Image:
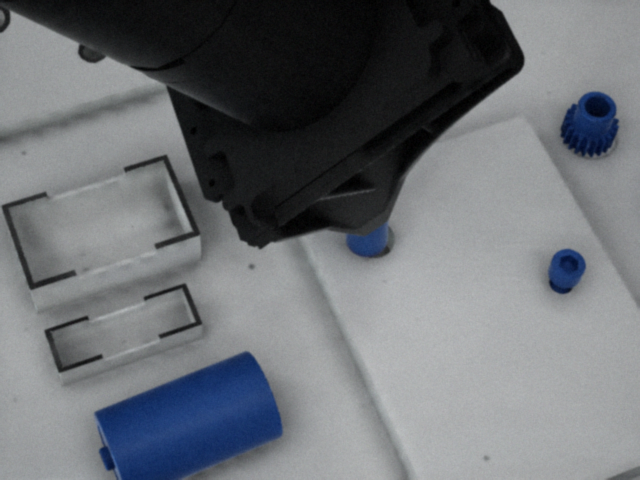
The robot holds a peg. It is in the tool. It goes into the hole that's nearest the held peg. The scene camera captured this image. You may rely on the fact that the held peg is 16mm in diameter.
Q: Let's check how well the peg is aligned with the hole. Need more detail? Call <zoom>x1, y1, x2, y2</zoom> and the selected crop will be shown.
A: <zoom>310, 200, 410, 300</zoom>
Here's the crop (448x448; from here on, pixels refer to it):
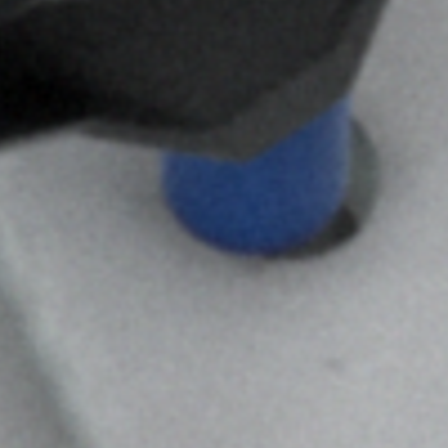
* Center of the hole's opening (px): [281, 172]
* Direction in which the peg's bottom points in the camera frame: [0.02, 0.49, 0.87]
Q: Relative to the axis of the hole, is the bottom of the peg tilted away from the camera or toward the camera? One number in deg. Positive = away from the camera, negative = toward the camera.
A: +2
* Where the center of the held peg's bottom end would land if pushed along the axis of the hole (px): [251, 193]
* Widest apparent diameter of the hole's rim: 197 px
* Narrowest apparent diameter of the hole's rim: 168 px
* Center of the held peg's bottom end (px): [253, 176]
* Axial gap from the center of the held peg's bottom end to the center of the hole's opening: 2.9 mm
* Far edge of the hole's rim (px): [294, 89]
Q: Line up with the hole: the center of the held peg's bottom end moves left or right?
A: Right
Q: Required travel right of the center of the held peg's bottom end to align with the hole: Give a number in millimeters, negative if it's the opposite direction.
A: +2.3
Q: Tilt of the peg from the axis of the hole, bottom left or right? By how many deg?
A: Right, 3°
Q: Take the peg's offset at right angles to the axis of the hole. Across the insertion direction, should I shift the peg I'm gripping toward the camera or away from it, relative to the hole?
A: I should shift it away from the camera.
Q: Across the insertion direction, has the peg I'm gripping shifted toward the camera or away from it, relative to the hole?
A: It has shifted toward the camera.
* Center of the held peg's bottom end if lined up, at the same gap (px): [284, 155]
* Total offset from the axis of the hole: 3.4 mm
